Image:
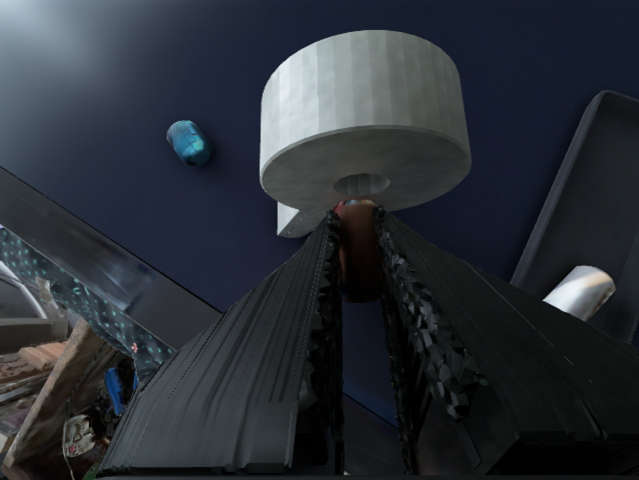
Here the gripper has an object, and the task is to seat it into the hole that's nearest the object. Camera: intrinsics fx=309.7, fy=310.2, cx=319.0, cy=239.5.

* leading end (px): [354, 202]

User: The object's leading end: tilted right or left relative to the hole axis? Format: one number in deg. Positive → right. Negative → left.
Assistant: 0.0
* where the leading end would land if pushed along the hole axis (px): [354, 196]

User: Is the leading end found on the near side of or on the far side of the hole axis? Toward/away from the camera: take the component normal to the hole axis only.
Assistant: far side

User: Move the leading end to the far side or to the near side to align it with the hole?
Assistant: near side
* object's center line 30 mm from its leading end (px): [359, 291]
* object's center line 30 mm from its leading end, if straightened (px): [358, 292]
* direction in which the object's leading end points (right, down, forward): [-0.05, -1.00, 0.04]
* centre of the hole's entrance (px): [361, 185]

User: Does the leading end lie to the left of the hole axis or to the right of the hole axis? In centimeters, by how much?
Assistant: left, 0.26 cm

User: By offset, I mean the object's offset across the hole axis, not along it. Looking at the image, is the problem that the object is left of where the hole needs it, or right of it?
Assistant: It's left of it.

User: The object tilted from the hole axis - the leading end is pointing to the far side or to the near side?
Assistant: near side

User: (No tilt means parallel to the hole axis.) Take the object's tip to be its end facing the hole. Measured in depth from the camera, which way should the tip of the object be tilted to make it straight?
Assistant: Away from the camera
